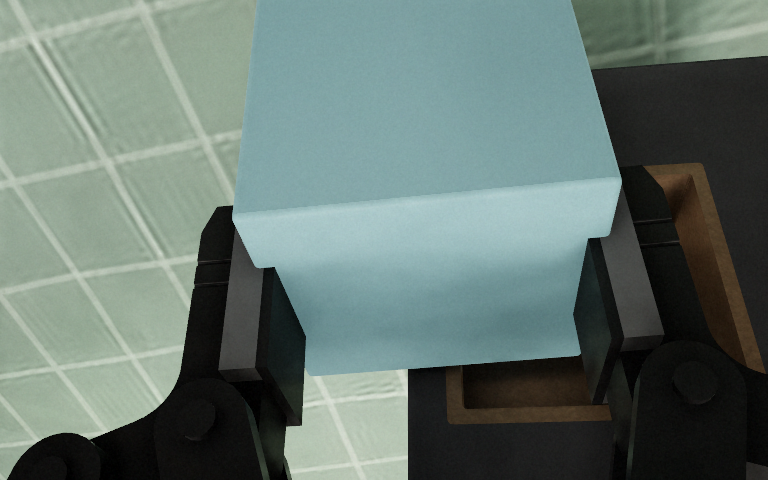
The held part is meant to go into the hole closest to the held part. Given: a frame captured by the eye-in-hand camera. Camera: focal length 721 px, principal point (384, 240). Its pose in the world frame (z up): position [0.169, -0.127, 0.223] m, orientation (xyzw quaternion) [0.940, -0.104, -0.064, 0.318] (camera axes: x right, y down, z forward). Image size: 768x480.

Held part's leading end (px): (433, 254)
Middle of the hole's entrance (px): (586, 281)
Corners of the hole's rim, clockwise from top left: (452, 188), (691, 173), (756, 400), (462, 409)
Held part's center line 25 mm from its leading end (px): (424, 176)
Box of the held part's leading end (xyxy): [308, 149, 582, 378]
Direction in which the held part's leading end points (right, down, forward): [0.12, 0.57, 0.81]
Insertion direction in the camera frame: [0.12, 0.56, 0.82]
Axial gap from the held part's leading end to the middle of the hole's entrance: 5.3 mm
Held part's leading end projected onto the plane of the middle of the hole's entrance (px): (435, 267)

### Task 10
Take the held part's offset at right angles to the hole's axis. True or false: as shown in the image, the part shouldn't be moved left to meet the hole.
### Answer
True

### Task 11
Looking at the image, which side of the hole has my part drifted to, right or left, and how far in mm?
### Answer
Left, 31.0 mm

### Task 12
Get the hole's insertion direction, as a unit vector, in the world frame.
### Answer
[-0.12, -0.94, -0.31]

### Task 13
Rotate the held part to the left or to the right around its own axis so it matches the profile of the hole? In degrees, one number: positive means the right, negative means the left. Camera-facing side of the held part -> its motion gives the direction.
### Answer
-3

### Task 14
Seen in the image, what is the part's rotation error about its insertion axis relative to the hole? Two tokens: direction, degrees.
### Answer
anticlockwise 3

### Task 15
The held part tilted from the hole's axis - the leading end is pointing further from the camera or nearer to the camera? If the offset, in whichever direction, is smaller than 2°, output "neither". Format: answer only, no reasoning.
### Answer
neither

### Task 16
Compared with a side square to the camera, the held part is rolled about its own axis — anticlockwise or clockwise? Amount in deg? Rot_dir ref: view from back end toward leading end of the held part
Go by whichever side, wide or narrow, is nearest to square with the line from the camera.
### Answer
1° clockwise

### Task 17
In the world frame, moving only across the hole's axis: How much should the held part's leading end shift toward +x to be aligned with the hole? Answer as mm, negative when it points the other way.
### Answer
30.2

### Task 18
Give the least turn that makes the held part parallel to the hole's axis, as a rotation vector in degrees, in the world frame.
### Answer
[1, 0, 0]

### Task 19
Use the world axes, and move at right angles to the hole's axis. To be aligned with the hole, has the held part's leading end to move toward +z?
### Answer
Yes

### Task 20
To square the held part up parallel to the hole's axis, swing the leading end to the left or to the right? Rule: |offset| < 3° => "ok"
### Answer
ok

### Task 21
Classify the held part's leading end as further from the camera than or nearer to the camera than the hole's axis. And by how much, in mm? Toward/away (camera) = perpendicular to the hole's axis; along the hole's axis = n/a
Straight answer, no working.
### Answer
1.6 mm further

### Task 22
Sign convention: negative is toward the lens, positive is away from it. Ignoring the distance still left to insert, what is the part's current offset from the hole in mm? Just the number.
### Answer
1.6
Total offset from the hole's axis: 31.1 mm
